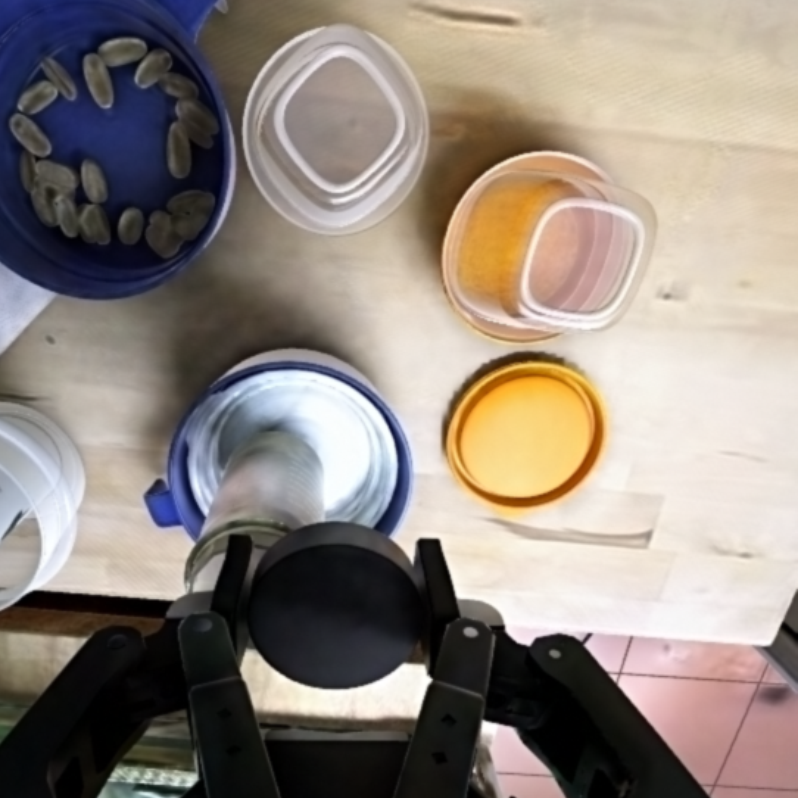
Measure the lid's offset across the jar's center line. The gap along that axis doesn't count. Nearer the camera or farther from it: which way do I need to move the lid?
Farther from it.
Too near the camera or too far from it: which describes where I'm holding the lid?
Too near the camera.
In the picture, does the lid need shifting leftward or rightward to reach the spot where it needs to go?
It needs shifting leftward.
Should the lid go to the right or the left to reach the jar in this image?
The left
